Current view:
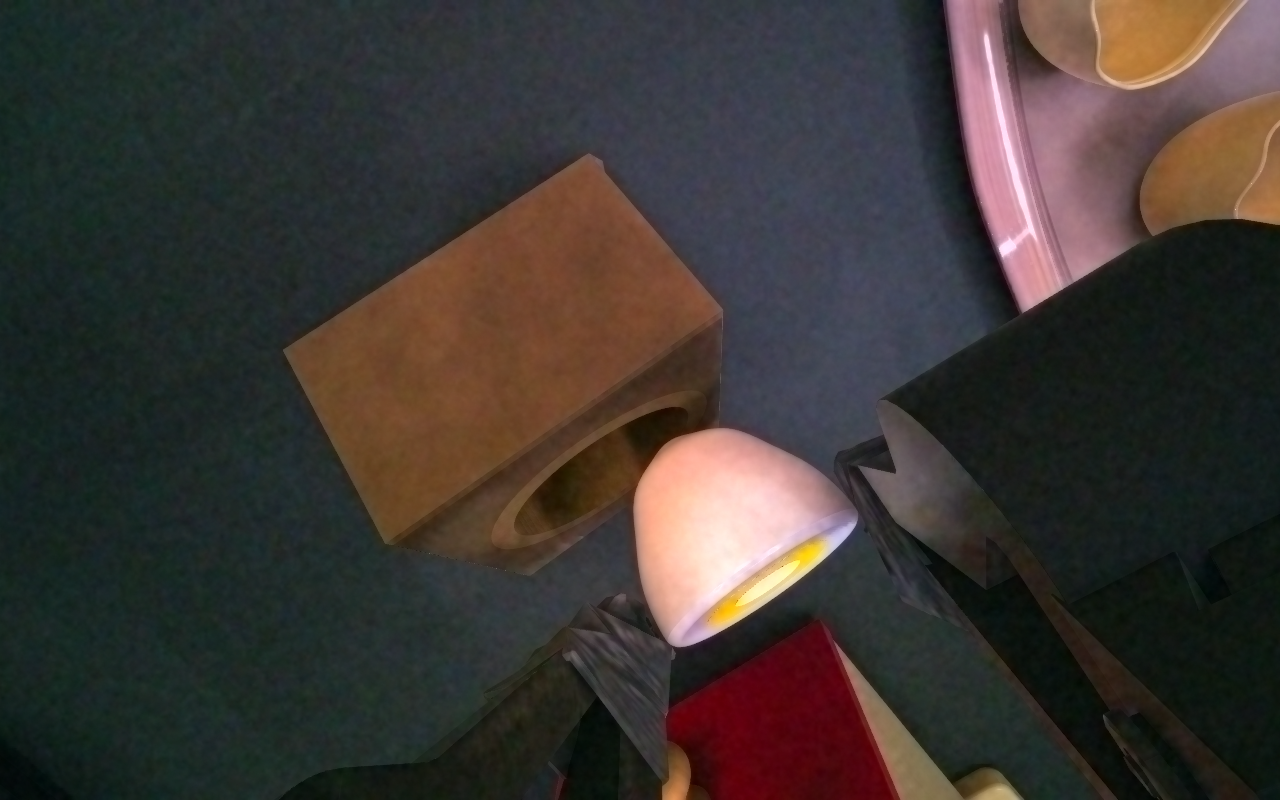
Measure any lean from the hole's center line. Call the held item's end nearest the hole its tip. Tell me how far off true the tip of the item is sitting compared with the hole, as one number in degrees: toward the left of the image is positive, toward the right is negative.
-2°

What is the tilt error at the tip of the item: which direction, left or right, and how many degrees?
Right, 2°

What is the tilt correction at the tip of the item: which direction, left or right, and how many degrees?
Left, 2°

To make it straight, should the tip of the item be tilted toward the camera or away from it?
The tip should be tilted 9° toward the camera.

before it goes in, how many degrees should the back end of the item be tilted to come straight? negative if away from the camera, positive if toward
-9°

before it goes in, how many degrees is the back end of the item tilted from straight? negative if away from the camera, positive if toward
+9°

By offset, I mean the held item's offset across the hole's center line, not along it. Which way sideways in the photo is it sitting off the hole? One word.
right
